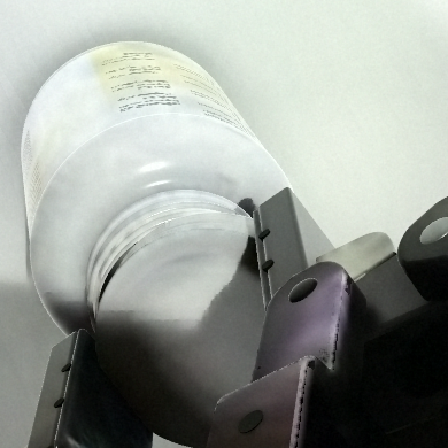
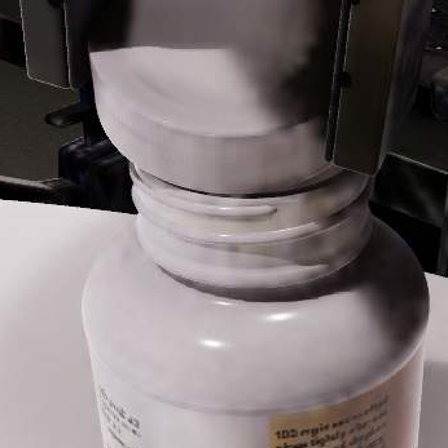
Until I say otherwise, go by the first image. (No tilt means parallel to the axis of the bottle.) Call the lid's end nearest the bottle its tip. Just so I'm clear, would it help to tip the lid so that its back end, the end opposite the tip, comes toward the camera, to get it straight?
No

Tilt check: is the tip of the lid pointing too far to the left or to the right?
right

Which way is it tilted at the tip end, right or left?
right

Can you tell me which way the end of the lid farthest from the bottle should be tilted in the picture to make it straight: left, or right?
Right

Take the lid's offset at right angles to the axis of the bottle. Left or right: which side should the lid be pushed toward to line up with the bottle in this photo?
left

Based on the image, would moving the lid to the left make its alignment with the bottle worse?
No

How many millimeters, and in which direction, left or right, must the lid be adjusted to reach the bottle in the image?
3.4 mm, left
